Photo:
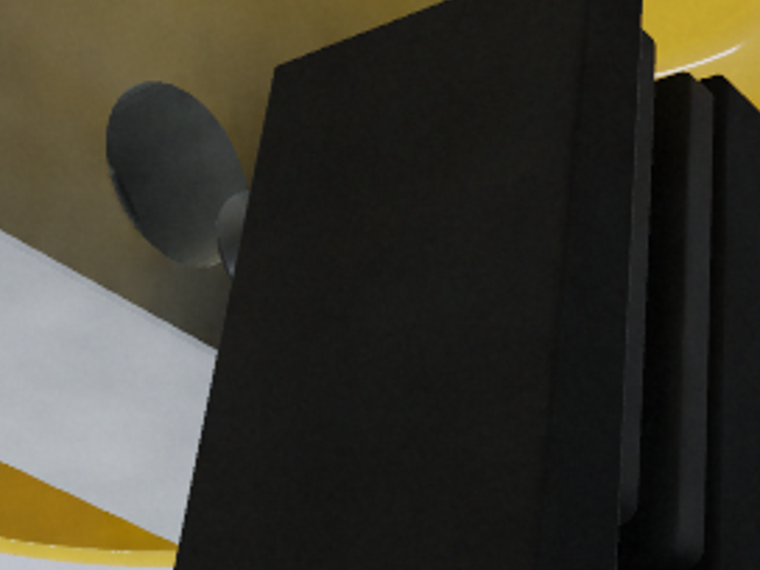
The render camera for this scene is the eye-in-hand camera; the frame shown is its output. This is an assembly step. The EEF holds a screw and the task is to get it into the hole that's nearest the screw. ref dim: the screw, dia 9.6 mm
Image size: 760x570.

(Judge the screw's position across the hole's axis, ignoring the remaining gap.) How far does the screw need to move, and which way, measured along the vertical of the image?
8.2 mm toward the top

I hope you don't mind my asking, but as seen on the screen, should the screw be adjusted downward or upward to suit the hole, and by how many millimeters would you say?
Upward, 8.2 mm

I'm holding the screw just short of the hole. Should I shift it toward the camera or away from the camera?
I should shift it toward the camera.

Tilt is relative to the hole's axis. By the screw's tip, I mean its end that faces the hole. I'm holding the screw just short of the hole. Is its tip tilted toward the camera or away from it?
Toward the camera.

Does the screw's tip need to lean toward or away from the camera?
It needs to lean away from the camera.

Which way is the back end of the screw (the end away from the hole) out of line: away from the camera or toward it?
Away from the camera
